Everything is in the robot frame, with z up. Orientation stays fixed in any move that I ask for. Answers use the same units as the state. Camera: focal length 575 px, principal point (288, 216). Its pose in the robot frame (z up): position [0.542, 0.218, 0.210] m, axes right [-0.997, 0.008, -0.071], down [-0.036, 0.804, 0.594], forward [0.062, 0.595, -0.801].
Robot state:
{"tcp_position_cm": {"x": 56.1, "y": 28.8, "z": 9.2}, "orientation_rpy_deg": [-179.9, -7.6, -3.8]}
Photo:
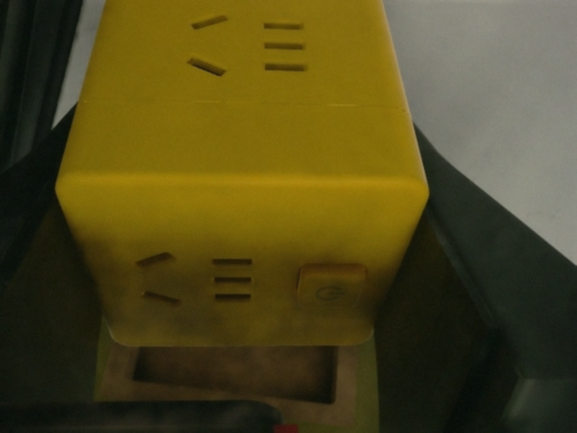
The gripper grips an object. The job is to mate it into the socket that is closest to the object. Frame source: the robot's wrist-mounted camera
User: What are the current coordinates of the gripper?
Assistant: {"x": 56.1, "y": 28.8, "z": 9.2}
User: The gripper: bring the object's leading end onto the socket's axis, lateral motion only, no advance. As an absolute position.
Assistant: {"x": 56.1, "y": 28.8, "z": 9.2}
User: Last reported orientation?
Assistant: [-179.9, -7.6, -3.8]
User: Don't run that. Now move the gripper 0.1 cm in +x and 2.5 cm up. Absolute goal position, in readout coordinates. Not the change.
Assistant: {"x": 56.2, "y": 28.8, "z": 11.7}
